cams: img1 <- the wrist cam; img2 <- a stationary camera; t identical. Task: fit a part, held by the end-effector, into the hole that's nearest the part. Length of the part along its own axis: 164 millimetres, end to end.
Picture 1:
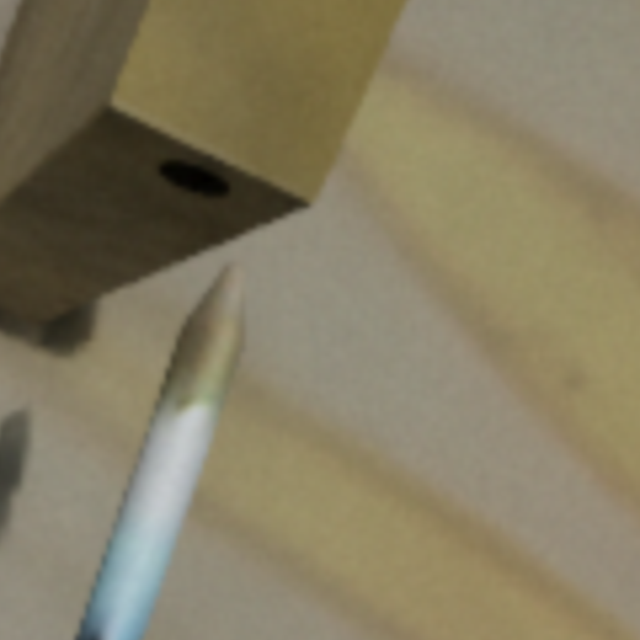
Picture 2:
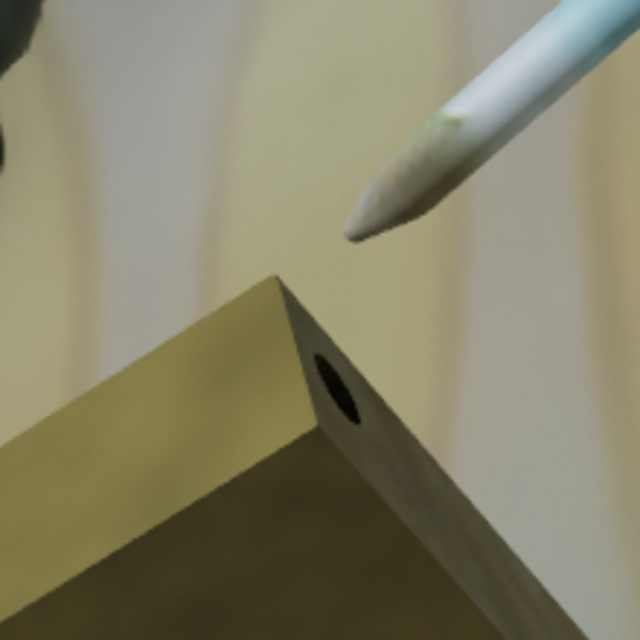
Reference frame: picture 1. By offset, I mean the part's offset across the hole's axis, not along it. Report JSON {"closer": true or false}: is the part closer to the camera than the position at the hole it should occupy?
{"closer": true}
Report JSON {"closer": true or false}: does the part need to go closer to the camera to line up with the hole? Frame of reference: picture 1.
{"closer": false}
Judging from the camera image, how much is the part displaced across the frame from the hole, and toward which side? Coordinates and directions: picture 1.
6.5 mm toward the right
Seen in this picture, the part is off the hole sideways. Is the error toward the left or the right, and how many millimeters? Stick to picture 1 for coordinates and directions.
Toward the right, 6.5 mm
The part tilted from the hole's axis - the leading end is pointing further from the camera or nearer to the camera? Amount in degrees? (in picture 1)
Further, 8°
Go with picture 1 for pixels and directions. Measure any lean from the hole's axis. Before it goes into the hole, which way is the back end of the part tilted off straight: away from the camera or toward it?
The back end is tilted 8° toward the camera.
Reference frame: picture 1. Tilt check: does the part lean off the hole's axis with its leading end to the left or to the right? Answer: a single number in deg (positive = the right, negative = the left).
-6
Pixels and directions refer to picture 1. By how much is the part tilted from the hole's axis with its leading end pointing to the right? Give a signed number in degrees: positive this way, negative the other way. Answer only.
-6
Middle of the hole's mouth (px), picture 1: (194, 179)
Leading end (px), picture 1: (236, 265)
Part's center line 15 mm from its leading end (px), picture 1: (181, 436)
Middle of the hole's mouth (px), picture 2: (337, 389)
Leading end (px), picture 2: (347, 237)
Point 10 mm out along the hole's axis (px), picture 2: (441, 324)
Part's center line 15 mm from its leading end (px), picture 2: (485, 112)
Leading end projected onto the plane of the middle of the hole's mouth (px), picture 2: (266, 288)
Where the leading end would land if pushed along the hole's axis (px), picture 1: (278, 171)
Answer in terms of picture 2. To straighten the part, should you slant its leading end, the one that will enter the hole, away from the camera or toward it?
toward
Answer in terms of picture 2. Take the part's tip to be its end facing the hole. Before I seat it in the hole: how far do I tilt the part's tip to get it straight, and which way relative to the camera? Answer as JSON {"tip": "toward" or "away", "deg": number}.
{"tip": "toward", "deg": 3}
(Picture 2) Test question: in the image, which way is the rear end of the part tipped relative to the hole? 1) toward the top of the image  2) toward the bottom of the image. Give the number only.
1
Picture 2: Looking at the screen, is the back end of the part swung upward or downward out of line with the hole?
upward
